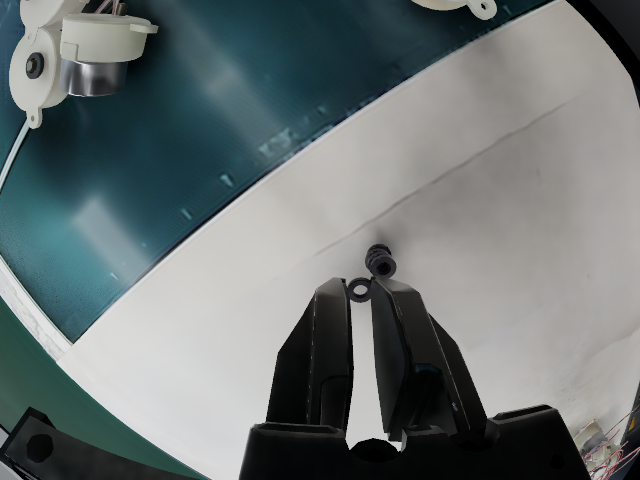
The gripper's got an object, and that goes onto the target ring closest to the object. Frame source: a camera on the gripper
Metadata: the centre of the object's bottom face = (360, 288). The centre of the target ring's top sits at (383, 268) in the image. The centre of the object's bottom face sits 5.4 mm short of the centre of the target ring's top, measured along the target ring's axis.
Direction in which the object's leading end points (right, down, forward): [0.04, -0.40, 0.92]
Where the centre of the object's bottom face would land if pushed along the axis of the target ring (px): (359, 280)
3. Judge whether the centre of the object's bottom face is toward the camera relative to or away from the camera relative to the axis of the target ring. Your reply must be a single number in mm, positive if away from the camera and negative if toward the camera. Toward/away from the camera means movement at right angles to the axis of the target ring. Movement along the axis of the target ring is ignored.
2.5
